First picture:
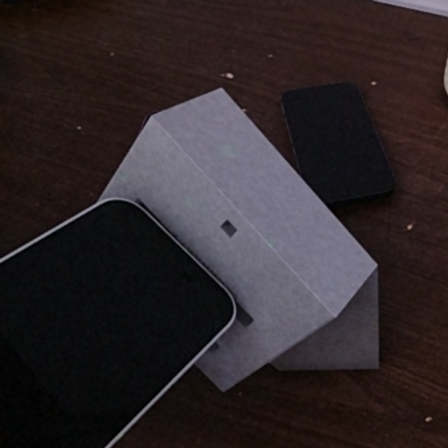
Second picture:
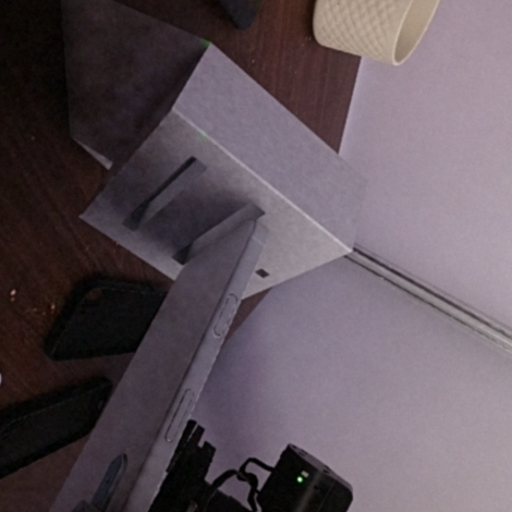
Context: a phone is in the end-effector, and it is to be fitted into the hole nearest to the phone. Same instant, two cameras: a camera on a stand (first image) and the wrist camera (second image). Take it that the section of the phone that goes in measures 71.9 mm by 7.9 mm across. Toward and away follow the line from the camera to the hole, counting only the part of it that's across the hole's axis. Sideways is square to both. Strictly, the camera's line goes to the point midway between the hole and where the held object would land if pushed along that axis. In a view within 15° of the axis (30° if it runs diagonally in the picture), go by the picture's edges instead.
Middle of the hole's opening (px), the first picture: x=193, y=265
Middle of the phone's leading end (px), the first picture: x=184, y=253
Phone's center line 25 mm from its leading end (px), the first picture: x=142, y=285
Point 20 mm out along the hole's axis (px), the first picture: x=162, y=288
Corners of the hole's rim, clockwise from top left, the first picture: x=137, y=197, x=255, y=320, x=245, y=328, x=130, y=207
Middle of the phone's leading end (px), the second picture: x=225, y=243
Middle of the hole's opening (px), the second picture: x=212, y=237
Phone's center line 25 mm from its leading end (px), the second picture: x=204, y=284
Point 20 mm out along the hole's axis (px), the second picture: x=199, y=269
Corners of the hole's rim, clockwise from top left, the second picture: x=170, y=257, x=251, y=201, x=266, y=213, x=182, y=265
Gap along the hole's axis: 3.0 mm
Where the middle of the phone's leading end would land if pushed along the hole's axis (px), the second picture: x=227, y=238
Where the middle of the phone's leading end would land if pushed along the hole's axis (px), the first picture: x=188, y=250

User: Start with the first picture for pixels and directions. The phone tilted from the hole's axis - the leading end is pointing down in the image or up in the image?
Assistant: Up

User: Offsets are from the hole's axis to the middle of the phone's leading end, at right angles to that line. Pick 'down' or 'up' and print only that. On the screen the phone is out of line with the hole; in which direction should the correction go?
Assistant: down

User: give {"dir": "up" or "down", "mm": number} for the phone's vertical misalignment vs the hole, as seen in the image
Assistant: {"dir": "up", "mm": 6.3}

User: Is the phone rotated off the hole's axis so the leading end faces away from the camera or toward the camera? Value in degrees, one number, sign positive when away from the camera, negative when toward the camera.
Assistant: -3

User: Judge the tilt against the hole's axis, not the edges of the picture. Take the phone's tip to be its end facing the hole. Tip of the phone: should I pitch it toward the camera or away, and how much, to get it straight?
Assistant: Away, 3°

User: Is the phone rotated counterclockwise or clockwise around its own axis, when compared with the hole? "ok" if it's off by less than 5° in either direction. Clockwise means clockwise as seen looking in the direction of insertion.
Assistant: ok

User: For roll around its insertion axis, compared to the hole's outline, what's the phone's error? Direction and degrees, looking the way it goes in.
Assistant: Counterclockwise 2°

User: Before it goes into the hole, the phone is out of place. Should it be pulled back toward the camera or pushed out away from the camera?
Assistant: Pushed out

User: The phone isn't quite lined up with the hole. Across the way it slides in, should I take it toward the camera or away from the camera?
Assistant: away
